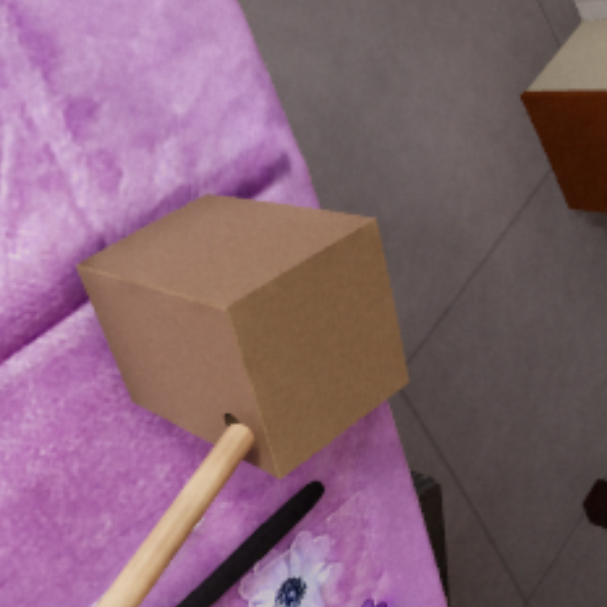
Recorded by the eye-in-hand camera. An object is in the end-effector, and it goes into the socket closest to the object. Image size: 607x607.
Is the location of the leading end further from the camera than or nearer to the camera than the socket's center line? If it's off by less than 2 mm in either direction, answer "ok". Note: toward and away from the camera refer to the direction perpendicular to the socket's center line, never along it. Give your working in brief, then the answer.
Leading end at (242, 433), socket at (234, 426)
Gap along the axis ≈ 1.2 mm
Pushed straight in, it lands at (246, 431)
Its miss has a component of 6.7 px nearer to the camera
Scale that way ≈ 1.57 px/mm
Offset = 6.7 / 1.57 = 4.3 mm
=> nearer
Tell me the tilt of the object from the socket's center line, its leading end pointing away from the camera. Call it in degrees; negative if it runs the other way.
16
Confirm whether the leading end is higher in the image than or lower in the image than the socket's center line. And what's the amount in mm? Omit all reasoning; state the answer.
2.8 mm lower
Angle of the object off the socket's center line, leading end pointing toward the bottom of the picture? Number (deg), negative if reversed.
-14
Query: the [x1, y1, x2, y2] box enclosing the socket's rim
[223, 413, 244, 439]
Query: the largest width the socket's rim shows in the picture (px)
32
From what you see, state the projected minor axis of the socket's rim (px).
13
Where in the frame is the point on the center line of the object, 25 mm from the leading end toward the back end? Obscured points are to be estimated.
(195, 499)
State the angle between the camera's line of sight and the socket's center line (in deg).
66
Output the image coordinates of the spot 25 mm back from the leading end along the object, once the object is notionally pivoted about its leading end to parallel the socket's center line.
(167, 487)
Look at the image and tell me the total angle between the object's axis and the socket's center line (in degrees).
22
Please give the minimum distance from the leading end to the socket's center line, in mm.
5.1
